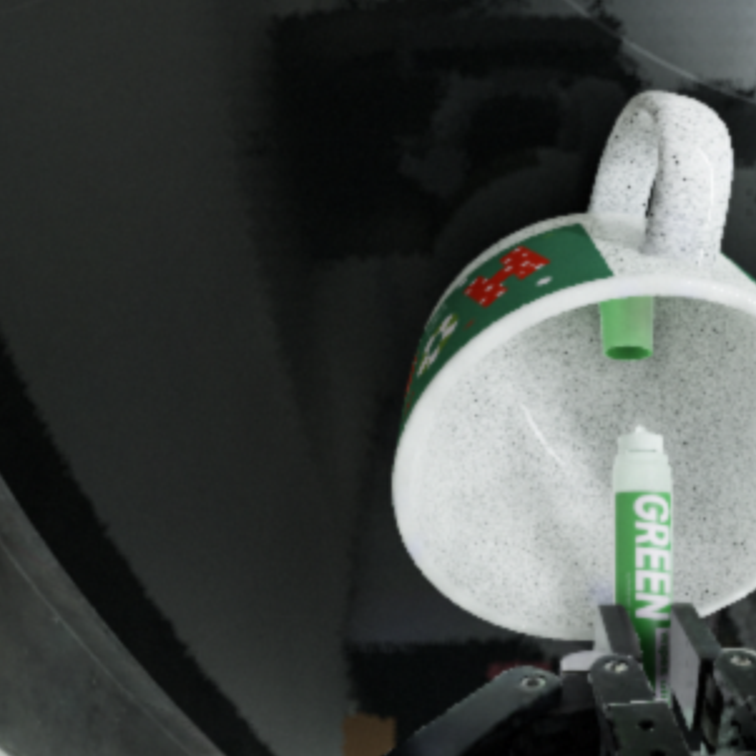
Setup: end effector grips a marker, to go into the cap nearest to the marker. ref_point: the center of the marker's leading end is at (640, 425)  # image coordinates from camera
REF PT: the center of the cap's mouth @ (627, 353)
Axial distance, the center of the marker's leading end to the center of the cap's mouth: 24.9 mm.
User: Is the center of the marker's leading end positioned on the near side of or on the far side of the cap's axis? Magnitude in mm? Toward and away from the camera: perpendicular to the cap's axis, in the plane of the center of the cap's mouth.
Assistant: Unclear from this view: somewhere between 9.0 mm to the near side and 1.0 mm to the far side. I'd look again from closer, or from another side.

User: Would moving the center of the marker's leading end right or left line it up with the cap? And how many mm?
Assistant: left, 3.6 mm

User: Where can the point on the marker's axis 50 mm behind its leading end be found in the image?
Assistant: (642, 591)

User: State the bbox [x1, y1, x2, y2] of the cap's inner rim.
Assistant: [605, 345, 650, 360]

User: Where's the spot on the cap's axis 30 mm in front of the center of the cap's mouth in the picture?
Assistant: (628, 444)

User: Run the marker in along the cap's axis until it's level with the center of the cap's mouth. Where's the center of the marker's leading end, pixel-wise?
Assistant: (638, 348)
